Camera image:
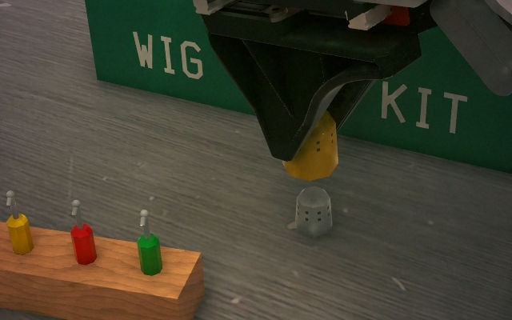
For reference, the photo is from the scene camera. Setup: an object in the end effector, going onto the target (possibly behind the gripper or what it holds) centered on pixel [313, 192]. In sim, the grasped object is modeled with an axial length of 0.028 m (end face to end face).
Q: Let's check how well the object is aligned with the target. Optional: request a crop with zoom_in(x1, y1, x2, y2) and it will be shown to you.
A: zoom_in(240, 120, 370, 250)
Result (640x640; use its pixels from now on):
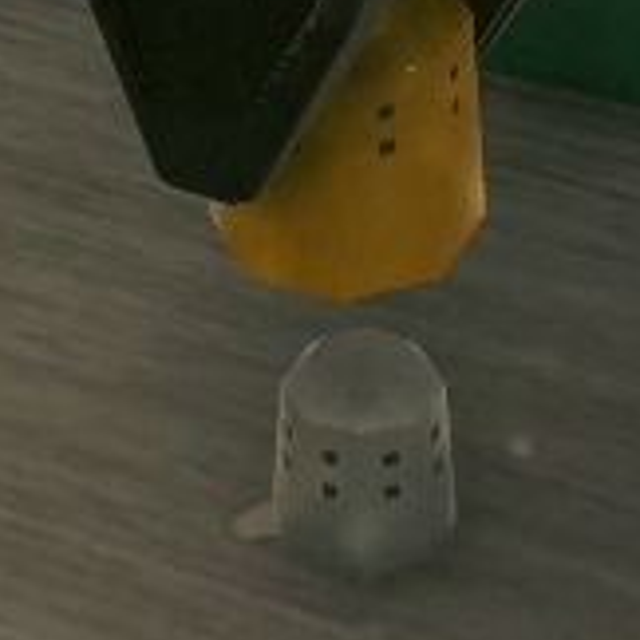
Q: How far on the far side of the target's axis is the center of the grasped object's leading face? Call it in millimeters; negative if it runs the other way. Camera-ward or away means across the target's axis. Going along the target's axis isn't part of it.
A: -1.3
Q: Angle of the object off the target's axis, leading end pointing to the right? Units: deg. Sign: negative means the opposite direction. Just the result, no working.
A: 1
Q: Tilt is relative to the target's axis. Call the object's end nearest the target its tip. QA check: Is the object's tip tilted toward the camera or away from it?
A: The tip is tilted 4° away from the camera.
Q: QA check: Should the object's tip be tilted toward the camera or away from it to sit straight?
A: The tip should be tilted 4° toward the camera.
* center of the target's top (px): x=362, y=359
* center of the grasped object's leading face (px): x=347, y=216
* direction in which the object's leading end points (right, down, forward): [0.06, 0.79, 0.61]
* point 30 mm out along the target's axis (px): x=360, y=111
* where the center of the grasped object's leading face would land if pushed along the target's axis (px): x=349, y=366
